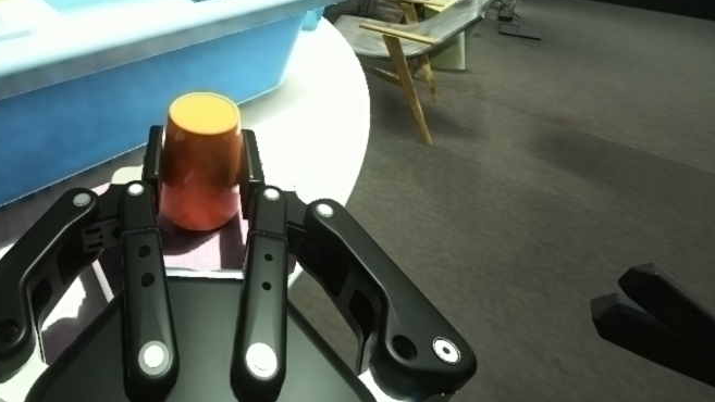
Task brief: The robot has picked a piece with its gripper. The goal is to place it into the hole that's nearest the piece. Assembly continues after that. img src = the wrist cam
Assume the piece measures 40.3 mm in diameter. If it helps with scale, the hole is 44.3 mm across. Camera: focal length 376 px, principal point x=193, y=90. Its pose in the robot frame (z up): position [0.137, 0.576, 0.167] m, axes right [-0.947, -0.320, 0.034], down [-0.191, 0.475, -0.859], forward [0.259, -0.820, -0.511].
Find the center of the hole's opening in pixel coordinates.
x=190, y=200

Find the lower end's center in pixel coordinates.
x=198, y=197

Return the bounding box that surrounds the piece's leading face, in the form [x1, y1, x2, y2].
[158, 168, 238, 231]

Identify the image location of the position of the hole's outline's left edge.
x=147, y=198

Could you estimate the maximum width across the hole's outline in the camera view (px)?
88

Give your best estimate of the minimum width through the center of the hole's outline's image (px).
67

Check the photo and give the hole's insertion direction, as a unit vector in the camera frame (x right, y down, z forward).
[-0.03, 0.86, 0.51]

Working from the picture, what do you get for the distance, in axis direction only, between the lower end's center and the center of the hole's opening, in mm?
3.1

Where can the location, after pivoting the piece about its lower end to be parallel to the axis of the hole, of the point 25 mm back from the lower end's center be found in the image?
x=200, y=158

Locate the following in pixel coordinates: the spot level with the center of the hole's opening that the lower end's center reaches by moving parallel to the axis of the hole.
x=198, y=201

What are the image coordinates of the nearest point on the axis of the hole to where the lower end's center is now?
x=190, y=196

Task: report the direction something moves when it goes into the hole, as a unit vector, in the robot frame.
[0.00, 0.00, -1.00]

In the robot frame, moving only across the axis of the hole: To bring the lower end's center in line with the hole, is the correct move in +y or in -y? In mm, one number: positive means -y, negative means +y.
-1.0

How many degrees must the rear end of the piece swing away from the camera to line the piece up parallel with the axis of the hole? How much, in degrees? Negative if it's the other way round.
1
